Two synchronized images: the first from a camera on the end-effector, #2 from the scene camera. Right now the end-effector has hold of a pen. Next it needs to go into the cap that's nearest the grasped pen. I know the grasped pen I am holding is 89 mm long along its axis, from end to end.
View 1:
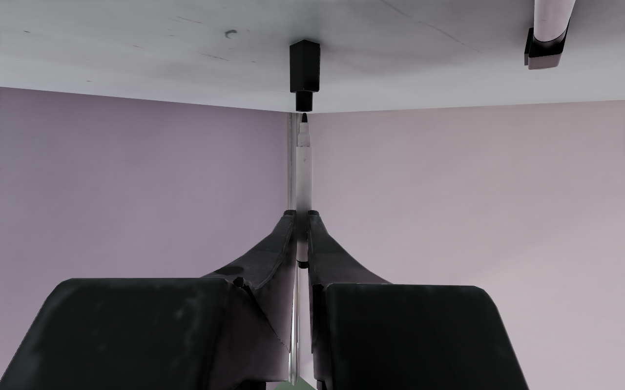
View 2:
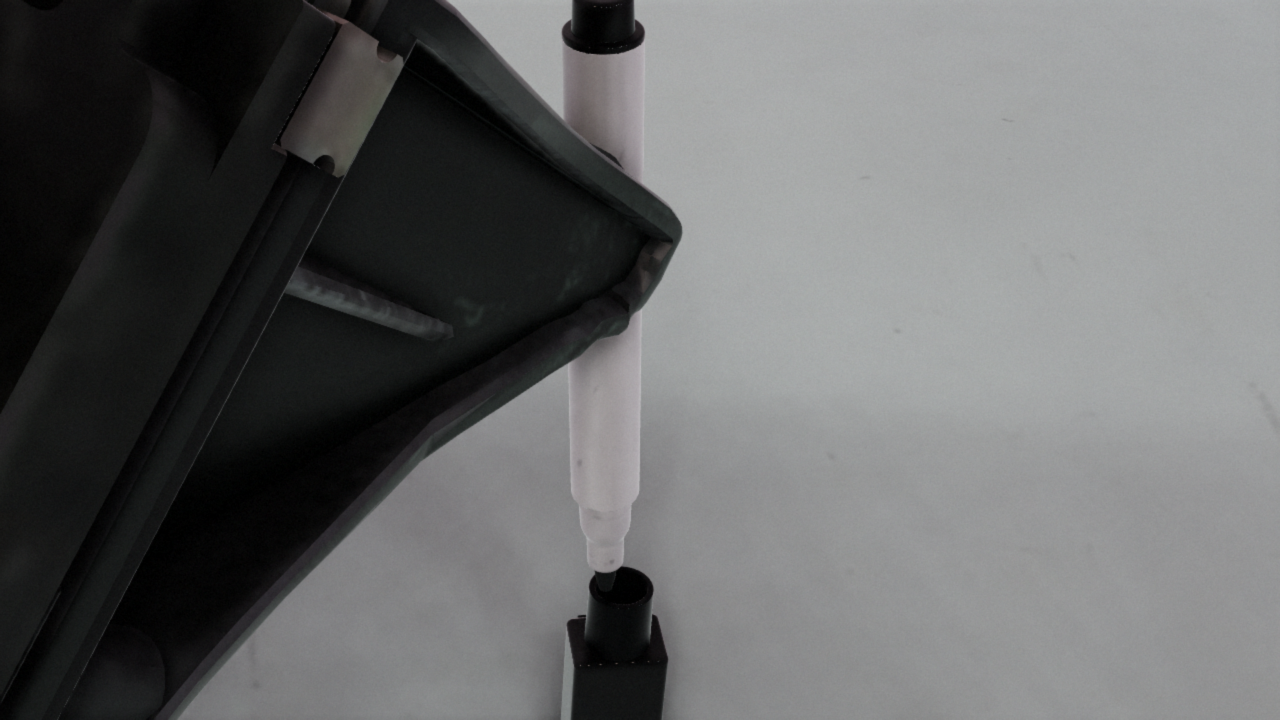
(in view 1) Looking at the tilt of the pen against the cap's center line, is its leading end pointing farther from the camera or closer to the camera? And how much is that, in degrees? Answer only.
farther, 5 degrees
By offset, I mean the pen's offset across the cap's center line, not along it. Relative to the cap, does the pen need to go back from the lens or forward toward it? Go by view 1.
Back from the lens, 2.9 mm.
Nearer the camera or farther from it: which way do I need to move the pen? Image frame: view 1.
Farther from it.
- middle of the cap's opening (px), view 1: [304, 111]
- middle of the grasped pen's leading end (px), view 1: [304, 112]
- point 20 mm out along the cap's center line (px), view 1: [303, 147]
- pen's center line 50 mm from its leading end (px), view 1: [304, 202]
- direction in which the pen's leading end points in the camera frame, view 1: [0.01, -0.99, -0.16]
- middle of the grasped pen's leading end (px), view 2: [605, 588]
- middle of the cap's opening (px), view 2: [621, 586]
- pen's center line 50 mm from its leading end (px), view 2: [604, 292]
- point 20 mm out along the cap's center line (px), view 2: [630, 473]
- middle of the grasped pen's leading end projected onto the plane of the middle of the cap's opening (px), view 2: [605, 594]
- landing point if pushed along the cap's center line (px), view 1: [304, 110]
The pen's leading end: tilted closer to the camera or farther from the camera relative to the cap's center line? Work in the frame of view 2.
farther
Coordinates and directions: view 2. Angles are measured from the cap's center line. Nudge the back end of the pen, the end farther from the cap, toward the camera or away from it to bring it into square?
Away from it
